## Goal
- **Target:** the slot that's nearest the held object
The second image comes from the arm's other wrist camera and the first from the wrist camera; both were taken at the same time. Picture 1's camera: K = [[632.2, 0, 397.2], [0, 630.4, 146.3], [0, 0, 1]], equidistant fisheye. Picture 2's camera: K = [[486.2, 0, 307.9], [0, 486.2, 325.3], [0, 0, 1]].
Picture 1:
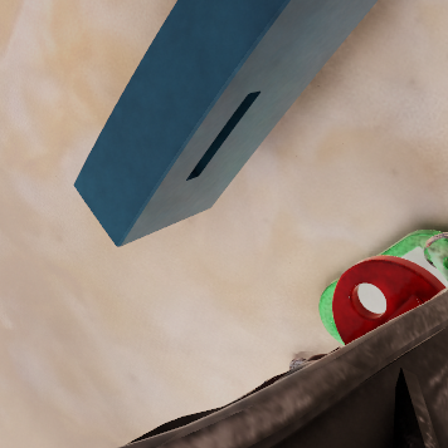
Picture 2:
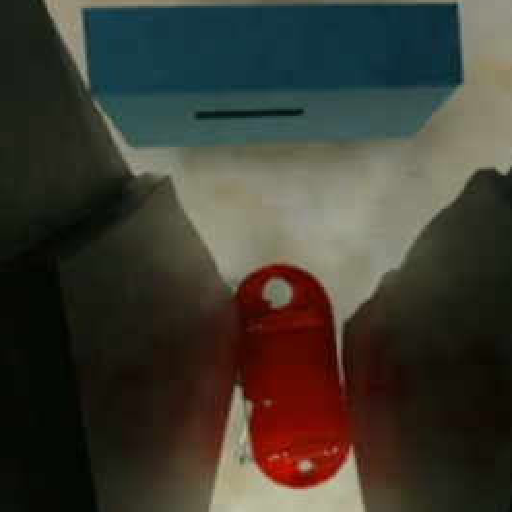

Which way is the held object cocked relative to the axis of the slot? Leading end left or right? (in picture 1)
Left
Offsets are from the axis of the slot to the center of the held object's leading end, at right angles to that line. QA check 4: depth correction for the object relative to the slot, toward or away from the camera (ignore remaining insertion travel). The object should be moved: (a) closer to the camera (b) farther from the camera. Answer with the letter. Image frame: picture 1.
b
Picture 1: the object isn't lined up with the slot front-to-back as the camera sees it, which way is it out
forward, toward the camera
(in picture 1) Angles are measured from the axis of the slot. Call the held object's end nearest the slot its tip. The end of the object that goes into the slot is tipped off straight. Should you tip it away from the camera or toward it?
toward
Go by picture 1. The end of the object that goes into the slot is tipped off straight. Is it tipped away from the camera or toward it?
away
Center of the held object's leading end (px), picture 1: [345, 271]
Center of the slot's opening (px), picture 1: [221, 137]
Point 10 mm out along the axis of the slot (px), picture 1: [255, 178]
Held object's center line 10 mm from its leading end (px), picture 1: [387, 313]
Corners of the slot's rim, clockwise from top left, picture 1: [248, 93], [262, 90], [198, 176], [185, 181]
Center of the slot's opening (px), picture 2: [249, 114]
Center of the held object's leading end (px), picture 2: [272, 264]
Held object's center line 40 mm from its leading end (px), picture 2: [301, 445]
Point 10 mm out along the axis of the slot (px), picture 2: [253, 160]
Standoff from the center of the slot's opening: 32.8 mm
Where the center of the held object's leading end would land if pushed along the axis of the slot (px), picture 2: [260, 111]
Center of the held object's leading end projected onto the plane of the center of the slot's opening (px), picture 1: [223, 130]
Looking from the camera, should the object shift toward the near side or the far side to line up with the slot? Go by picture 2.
Far side
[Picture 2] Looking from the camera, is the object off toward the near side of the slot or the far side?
Near side
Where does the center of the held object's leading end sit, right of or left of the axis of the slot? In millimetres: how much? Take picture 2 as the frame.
Right, 2.4 mm
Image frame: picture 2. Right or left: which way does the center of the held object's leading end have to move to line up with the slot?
Left
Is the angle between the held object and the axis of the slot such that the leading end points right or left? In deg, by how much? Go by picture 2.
Left, 4.6°
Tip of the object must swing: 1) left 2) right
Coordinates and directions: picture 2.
2
